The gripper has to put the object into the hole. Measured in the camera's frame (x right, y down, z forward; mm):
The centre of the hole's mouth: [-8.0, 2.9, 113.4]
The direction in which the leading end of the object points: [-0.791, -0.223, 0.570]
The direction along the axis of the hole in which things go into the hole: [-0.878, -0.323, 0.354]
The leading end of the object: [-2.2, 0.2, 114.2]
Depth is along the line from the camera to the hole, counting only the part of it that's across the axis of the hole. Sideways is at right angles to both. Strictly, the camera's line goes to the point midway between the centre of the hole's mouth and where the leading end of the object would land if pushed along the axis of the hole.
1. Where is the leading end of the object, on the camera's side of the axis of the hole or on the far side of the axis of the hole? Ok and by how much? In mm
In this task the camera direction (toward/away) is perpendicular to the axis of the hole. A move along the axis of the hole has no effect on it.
2.2 mm to the far side
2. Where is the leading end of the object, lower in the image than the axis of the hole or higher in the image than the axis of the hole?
higher
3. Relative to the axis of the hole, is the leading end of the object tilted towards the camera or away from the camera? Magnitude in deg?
14° away
